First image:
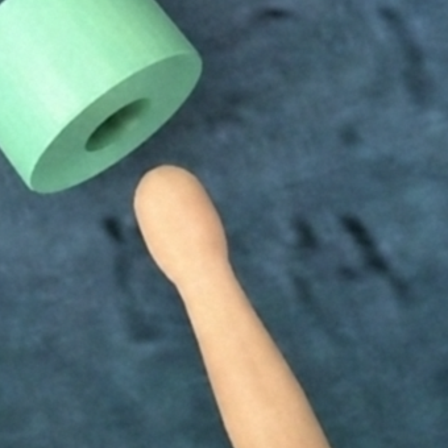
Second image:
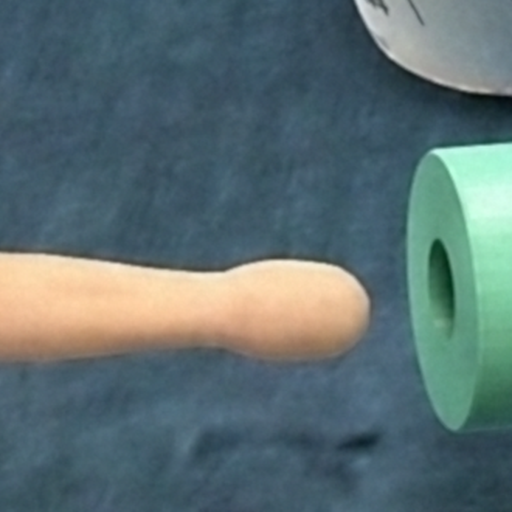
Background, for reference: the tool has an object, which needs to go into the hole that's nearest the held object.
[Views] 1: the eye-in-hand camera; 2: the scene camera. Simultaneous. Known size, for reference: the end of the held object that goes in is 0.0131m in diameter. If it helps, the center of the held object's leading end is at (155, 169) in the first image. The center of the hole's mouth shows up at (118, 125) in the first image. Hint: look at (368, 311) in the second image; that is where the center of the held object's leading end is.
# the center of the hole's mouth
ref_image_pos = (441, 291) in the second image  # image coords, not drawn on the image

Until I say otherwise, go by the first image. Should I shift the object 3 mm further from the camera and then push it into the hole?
No. That move goes the wrong way. Swing the object's back end 13 degrees to the right and 9 degrees nearer to the camera, pivoting on its leading end. Move the object 3 mm nearer to the camera. Then guide it straight in.
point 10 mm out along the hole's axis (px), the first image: (152, 169)
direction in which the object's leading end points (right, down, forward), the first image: [-0.41, -0.89, 0.20]
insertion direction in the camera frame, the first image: [-0.59, -0.73, 0.34]
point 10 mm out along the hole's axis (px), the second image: (366, 297)
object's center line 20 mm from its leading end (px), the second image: (216, 309)
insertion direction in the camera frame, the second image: [0.99, -0.08, 0.14]
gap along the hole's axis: 10 mm
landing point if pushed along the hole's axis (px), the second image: (438, 305)
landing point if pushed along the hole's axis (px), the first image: (122, 127)
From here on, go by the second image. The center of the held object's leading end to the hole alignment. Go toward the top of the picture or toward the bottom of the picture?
up
